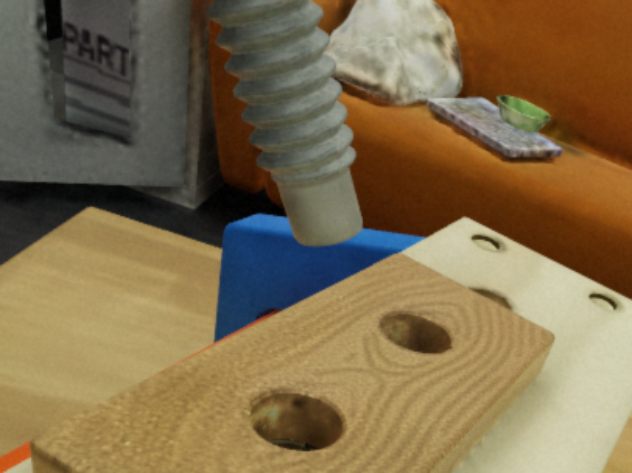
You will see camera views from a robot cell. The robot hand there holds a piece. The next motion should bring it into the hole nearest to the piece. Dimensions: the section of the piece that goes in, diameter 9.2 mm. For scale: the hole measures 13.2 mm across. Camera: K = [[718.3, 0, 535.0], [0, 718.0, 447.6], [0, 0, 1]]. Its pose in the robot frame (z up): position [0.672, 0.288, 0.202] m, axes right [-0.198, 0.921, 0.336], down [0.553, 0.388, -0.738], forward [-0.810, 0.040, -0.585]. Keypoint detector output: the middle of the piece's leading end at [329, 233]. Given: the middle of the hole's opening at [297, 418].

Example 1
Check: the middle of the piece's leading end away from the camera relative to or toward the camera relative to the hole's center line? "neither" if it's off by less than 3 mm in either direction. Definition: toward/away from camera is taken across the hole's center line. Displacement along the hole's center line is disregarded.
neither
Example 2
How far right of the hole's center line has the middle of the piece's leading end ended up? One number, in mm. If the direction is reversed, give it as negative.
-0.3
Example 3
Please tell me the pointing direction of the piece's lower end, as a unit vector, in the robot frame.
[-0.13, 0.40, -0.91]
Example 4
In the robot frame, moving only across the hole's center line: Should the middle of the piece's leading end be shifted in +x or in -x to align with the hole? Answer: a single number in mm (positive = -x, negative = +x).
-0.3
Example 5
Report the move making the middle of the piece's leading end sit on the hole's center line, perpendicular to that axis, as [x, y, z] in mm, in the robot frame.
[0.3, 0.4, 0.0]
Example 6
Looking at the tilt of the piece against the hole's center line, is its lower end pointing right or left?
right
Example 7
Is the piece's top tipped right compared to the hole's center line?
no
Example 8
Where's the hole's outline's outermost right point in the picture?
[343, 426]
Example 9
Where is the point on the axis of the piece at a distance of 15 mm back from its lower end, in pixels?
[292, 103]
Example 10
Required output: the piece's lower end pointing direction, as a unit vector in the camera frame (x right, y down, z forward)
[0.09, 0.75, 0.65]
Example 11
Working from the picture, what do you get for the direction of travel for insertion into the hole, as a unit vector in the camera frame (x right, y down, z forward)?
[-0.34, 0.74, 0.59]
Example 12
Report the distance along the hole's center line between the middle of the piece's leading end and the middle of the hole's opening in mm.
29.6 mm
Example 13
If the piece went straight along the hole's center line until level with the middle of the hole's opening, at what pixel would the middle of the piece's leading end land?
[296, 416]
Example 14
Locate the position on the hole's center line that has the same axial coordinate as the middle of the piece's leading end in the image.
[332, 235]
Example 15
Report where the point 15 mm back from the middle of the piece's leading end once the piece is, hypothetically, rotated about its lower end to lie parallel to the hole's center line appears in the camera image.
[352, 109]
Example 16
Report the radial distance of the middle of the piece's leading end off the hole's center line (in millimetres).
0.5
